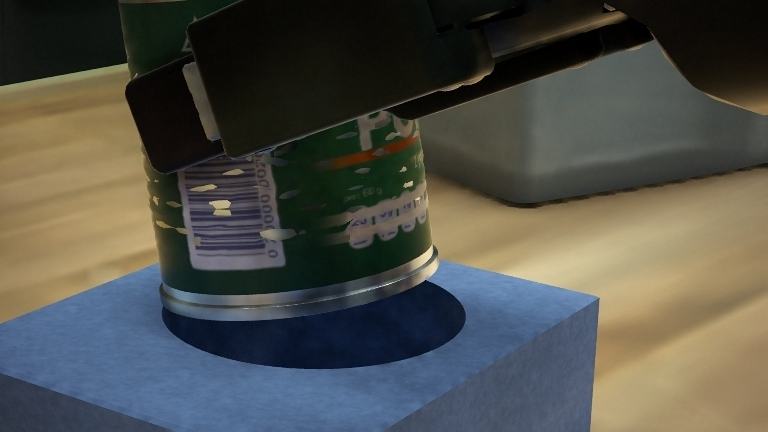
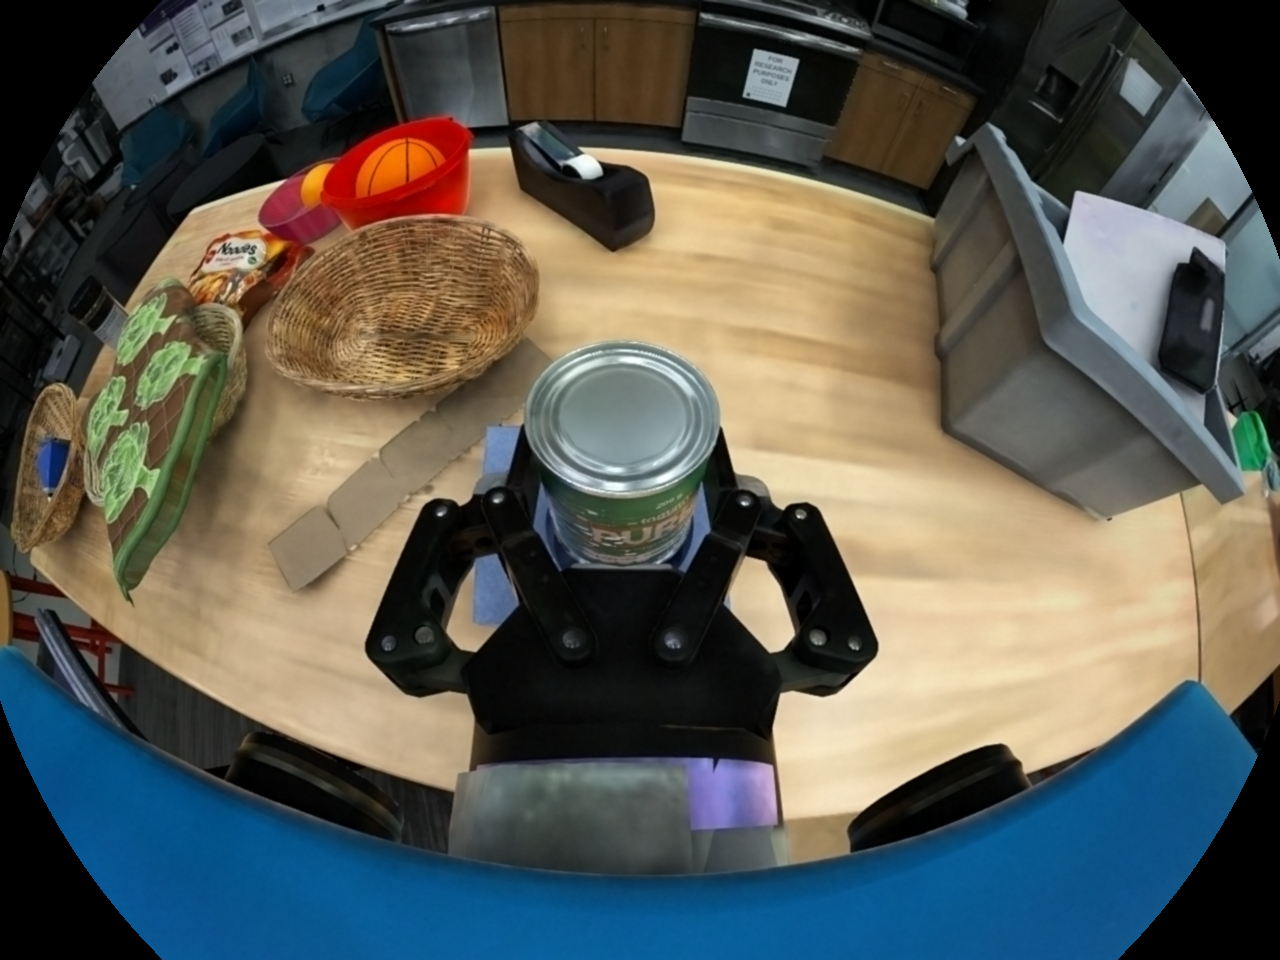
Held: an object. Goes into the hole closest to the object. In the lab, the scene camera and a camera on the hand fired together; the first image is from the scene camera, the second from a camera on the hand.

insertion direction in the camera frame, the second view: [-0.05, 0.35, 0.93]
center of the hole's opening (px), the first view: (314, 310)
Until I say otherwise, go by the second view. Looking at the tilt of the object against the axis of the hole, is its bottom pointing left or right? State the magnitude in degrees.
1° right
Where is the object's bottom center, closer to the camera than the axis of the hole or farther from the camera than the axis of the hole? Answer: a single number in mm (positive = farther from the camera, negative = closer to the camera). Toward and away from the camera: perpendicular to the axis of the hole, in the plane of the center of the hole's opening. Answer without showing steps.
4.9
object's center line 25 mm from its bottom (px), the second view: (621, 482)
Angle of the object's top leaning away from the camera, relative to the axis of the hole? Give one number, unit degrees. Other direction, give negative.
10
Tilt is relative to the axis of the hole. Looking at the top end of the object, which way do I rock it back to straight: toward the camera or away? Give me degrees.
Toward the camera, 10°
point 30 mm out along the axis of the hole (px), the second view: (620, 503)
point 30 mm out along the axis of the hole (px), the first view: (316, 190)
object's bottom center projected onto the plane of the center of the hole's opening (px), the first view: (300, 305)
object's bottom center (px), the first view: (300, 279)
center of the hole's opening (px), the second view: (619, 522)
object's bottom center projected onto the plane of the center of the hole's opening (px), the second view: (621, 512)
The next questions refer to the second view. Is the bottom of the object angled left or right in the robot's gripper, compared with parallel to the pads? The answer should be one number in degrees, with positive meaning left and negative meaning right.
-1
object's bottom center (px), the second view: (621, 508)
